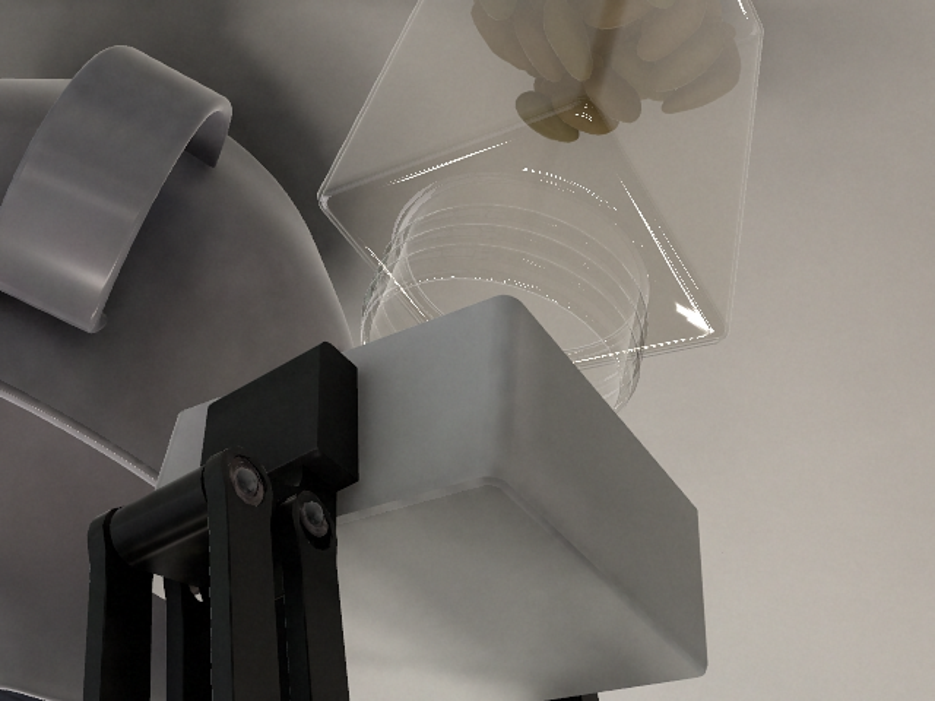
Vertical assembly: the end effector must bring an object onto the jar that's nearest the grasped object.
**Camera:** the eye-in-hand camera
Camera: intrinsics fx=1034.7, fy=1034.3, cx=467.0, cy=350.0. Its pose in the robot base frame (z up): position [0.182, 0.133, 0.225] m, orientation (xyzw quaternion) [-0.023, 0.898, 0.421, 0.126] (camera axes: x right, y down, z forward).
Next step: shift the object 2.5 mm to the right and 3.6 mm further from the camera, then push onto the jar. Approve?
No. Swing the object's tail end 9 degrees to the left, pivoting on its leading end. Then make that move, and guide it straight on.

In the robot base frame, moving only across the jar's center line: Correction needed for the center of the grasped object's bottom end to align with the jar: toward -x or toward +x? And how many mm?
1.6 mm -x

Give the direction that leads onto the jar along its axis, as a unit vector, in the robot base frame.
[0.00, 0.00, -1.00]

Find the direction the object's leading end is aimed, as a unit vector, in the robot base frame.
[0.16, -0.01, -0.99]
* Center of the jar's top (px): (491, 371)
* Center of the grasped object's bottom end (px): (445, 465)
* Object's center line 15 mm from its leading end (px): (434, 555)
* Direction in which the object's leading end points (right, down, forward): [0.08, -0.77, 0.63]
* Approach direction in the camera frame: [0.25, -0.75, 0.61]
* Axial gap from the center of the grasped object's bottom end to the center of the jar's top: 22.0 mm
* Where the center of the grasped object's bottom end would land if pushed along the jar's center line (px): (480, 354)
